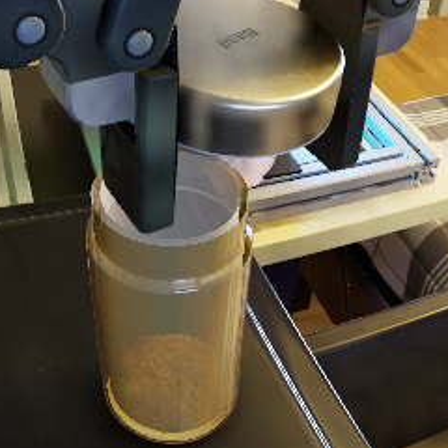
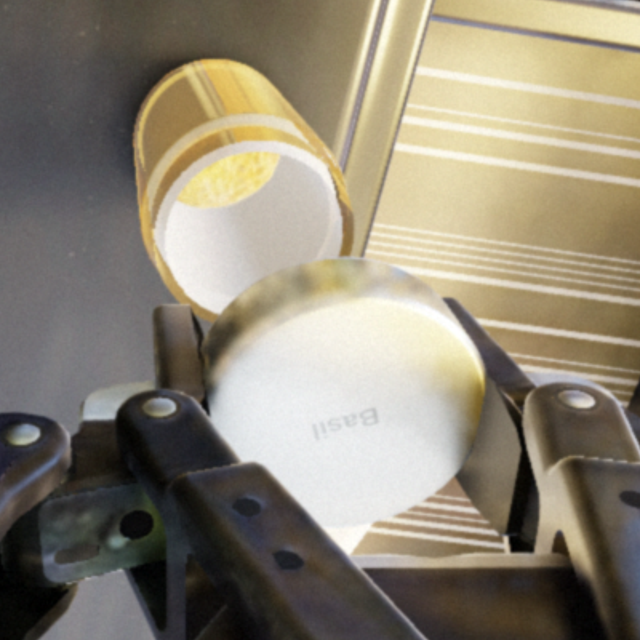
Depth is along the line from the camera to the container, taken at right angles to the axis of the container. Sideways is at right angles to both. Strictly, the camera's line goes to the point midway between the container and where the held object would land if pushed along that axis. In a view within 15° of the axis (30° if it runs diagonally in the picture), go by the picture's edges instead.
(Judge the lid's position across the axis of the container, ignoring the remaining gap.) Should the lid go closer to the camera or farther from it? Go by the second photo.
Closer

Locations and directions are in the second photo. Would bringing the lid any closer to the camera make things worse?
No

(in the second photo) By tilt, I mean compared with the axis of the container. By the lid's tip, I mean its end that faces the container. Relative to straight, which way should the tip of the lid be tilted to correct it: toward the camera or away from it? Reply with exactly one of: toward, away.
away

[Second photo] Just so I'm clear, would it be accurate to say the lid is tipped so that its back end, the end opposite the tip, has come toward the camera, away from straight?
No

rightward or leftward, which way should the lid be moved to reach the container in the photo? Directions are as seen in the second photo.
leftward

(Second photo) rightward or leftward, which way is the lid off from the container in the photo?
rightward

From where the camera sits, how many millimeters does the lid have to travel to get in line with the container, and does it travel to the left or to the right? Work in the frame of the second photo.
2 mm, to the left
